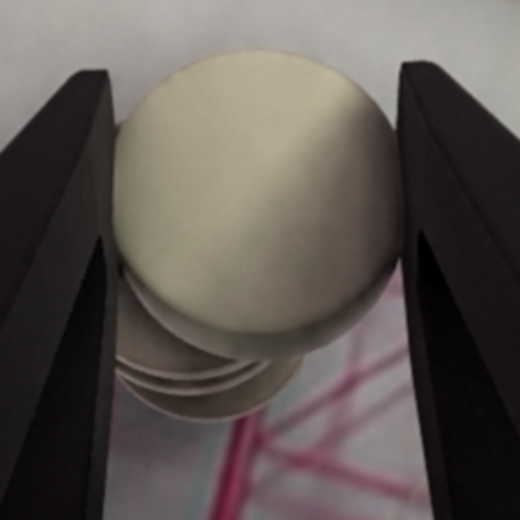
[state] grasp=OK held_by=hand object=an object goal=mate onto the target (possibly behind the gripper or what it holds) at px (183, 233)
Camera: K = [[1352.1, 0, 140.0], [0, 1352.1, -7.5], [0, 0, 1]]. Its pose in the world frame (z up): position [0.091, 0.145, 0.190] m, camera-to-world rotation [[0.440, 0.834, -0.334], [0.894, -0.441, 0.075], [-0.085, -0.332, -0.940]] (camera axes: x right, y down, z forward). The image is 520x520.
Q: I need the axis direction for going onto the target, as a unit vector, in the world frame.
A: [0.00, 0.00, -1.00]
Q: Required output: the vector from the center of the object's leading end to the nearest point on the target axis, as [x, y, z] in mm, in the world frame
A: [-3.2, -6.5, 0.0]
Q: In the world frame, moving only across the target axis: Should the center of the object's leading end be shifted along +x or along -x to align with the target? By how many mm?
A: -x, 3.2 mm
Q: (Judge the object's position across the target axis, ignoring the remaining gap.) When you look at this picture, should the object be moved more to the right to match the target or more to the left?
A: left
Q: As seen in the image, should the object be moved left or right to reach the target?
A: Left
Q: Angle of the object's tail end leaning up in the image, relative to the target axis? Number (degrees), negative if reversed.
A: +10
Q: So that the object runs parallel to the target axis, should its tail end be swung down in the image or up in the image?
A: Down
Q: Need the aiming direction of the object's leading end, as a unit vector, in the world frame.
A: [0.15, -0.07, -0.99]
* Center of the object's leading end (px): (257, 221)
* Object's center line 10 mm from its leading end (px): (256, 182)
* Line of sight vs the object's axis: 19°
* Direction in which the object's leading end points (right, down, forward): [0.08, 0.48, 0.87]
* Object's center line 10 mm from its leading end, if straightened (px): (256, 201)
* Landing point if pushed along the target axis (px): (257, 232)
